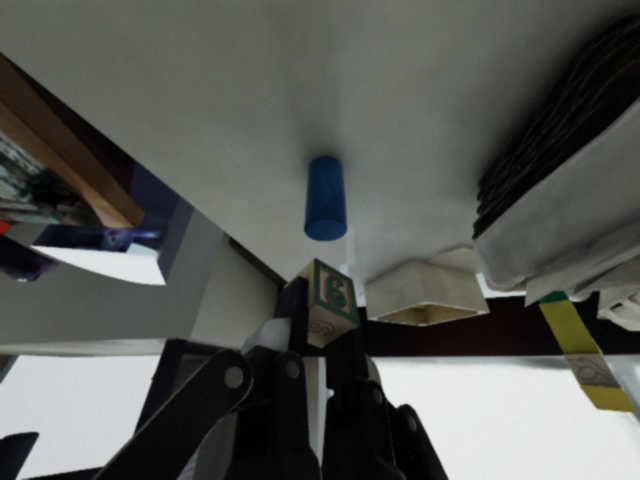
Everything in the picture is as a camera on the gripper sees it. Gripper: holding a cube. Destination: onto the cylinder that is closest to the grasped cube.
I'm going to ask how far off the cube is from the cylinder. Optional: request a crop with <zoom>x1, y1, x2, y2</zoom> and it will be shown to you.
<zoom>240, 160, 430, 350</zoom>
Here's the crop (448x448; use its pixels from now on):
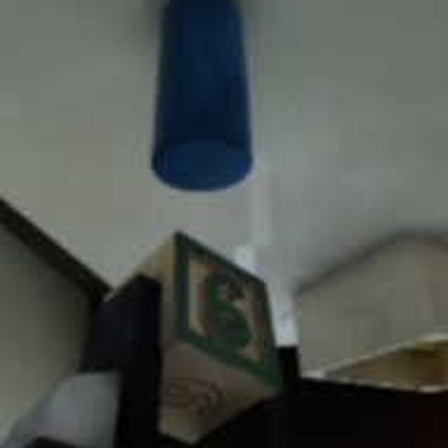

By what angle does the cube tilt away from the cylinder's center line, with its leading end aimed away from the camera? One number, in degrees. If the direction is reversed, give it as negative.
+21

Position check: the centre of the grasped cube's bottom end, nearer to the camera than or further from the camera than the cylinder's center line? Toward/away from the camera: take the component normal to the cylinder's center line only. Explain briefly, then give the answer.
Leading end at [184, 288], cylinder at [201, 168]
Gap along the axis ≈ 34.0 mm
Pushed straight on, it lands at [185, 178]
Its miss has a component of 10.1 px further from the camera
Scale that way ≈ 1.89 px/mm
Offset = 10.1 / 1.89 = 5.3 mm
So: further

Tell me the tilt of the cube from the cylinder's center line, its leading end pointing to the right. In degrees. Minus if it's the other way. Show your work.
Leading end at [184, 288]
30 mm back along its center line: [184, 397]
If it were straight, that would be at [182, 414]
The difference has a component of 2.7 px to the right
At about 4.55 px/mm, that's 2.7 / 4.55 = 0.6 mm
Its back end leans asin(0.6 / 30) = 1° that way, so its leading end points to the left
So: -1

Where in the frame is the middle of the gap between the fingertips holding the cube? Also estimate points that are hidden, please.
[184, 329]

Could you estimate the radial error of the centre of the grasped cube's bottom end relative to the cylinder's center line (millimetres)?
7.1
